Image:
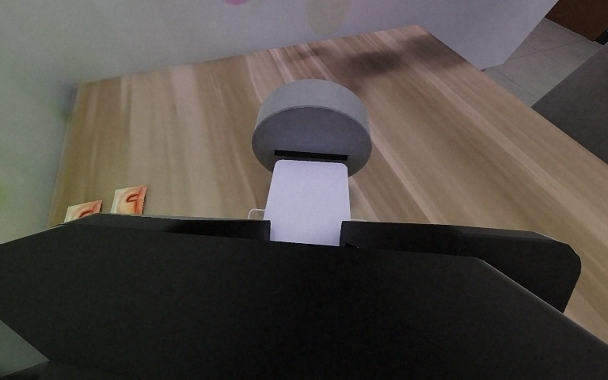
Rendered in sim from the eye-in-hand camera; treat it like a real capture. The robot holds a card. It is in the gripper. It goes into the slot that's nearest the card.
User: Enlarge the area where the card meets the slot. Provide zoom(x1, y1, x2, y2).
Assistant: zoom(230, 130, 380, 280)
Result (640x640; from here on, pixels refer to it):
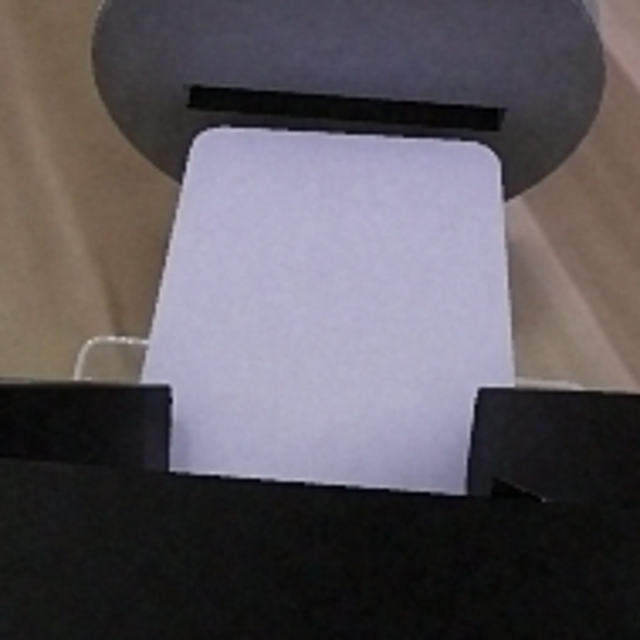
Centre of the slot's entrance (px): (343, 108)
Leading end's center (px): (345, 141)
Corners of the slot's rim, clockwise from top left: (182, 84), (507, 108), (498, 131), (187, 108)
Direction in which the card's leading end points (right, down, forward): [0.08, -0.81, 0.58]
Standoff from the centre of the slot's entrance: 5 mm
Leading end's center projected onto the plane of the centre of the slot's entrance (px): (347, 116)

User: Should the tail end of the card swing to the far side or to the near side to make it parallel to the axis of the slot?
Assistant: Far side

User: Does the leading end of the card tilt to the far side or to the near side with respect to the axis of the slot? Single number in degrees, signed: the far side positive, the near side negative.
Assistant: 6.6

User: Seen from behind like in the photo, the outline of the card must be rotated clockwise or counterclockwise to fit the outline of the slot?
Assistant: clockwise

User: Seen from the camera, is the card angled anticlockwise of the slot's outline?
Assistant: Yes
